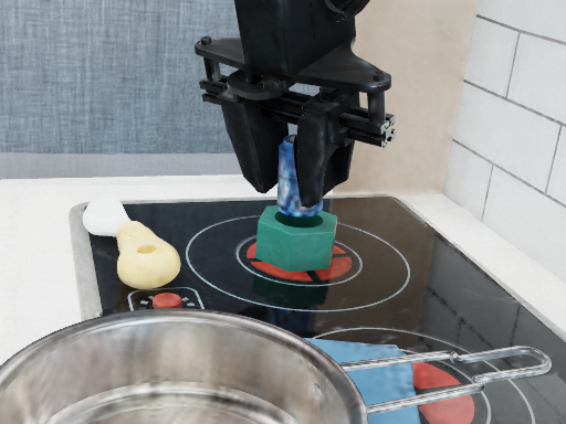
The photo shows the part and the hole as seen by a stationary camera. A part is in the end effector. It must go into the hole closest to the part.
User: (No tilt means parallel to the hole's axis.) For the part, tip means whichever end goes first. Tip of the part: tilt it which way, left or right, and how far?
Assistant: 3° to the left
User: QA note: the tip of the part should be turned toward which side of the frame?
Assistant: Left
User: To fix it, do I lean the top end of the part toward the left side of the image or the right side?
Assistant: Right side
